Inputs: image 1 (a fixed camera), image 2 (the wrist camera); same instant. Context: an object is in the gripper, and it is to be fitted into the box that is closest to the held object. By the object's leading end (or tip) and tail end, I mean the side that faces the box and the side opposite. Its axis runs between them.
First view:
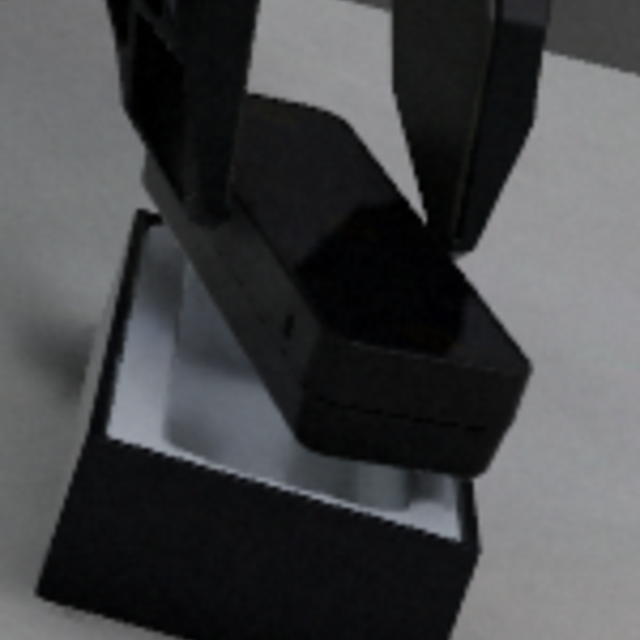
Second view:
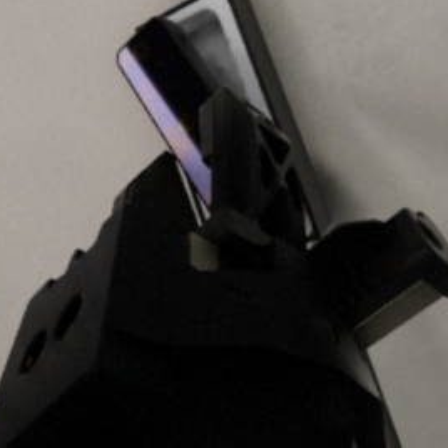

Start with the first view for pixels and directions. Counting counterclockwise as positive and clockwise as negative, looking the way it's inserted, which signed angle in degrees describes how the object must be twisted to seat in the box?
-18°
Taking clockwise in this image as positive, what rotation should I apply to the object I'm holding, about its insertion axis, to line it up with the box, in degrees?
+18°
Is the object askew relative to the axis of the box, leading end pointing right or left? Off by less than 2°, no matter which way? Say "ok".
ok
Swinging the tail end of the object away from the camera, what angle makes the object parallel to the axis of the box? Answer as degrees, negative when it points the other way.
4
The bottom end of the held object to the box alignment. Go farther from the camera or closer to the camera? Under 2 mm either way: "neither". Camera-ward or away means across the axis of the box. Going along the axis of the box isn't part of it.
neither
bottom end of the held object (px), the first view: (301, 324)
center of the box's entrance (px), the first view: (292, 362)
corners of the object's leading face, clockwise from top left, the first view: (132, 180), (304, 213), (494, 488), (298, 457)
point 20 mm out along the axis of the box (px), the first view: (341, 218)
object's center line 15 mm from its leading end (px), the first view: (336, 217)
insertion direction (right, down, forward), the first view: [-0.35, 0.91, 0.23]
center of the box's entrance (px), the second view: (219, 124)
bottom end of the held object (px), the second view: (214, 124)
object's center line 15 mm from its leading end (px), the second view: (195, 126)
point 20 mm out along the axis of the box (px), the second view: (194, 130)
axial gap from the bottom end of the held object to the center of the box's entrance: 5.2 mm
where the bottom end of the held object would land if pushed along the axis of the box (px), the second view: (220, 123)
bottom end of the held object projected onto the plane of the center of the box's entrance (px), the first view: (288, 361)
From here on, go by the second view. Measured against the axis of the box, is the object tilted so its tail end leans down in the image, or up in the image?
up
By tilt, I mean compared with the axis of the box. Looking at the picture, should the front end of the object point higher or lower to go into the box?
higher
